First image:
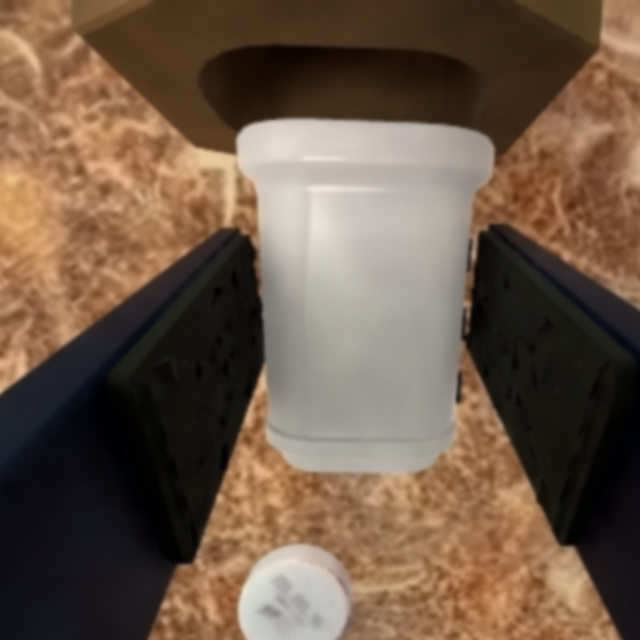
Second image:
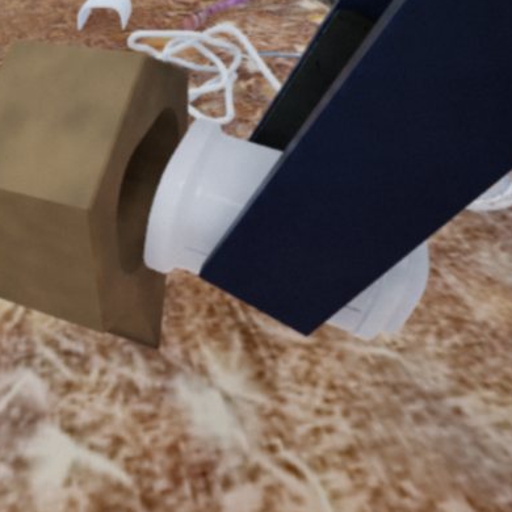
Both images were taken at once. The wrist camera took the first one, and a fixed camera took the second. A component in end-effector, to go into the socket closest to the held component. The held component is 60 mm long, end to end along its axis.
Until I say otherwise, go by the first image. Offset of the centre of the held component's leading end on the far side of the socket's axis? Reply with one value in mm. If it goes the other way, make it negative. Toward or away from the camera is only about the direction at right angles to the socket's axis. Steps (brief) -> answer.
The first image: leading end at [367, 145], socket at [347, 112]
The second image: leading end at [173, 189], socket at [152, 188]
Let g be the gap along the axis, d the offset away from the first image's camera, and s the offset to the right in the first image
s ≈ 3.5 mm
In the first image it looks 5.2 mm out along the axis: 0.92 g + 0.39 d - 0.01 s = 5.2
In the second image it looks -1.0 mm across the axis (down is positive): 0.78 d - 0.63 s = -1.0
Solving: g = 5.0 mm, d = 1.5 mm
So: 1.5
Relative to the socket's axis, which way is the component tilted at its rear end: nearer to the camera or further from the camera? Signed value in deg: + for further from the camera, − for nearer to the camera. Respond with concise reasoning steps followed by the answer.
If it were straight, the component would be seen about 70° from end-on
It's seen about 79° from end-on
Its rear end leans 79 - 70 = 9° further from the camera, so its leading end points nearer to the camera
So: 9
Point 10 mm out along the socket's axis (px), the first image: [347, 171]
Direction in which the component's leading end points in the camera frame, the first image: [0.03, -0.97, -0.26]
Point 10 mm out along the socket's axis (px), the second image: [187, 195]
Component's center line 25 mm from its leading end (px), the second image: [264, 219]
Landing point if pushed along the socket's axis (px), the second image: [156, 185]
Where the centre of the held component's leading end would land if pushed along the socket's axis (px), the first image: [367, 116]
